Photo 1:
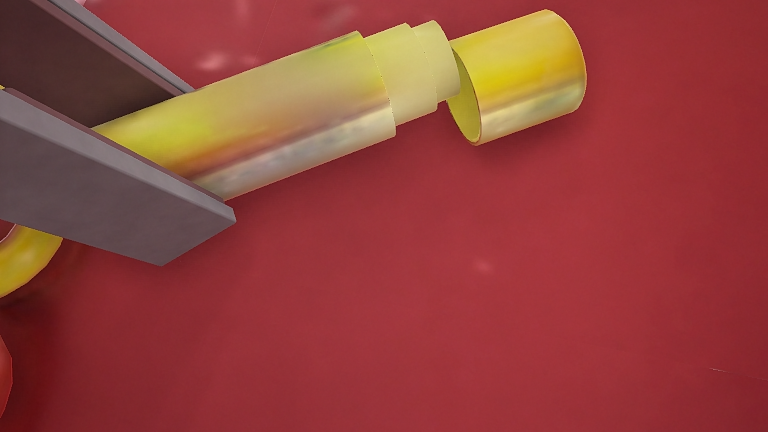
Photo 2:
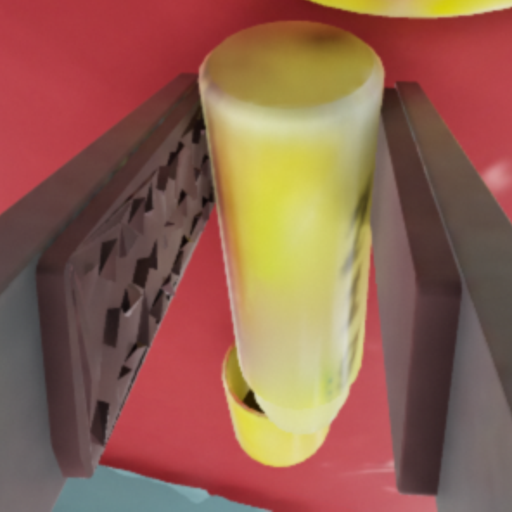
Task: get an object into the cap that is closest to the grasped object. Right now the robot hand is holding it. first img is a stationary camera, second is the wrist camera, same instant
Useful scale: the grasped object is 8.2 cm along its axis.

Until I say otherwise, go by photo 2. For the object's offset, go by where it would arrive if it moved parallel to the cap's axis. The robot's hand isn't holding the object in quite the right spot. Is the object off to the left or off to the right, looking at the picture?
It's off to the right.
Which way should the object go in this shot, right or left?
It should go left.
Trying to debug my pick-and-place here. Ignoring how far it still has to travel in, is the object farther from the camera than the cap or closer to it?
Closer
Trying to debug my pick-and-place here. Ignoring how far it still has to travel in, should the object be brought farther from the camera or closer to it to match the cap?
Farther
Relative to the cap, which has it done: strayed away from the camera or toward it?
toward
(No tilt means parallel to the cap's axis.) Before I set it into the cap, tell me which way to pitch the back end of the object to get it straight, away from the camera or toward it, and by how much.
Toward the camera by 4°
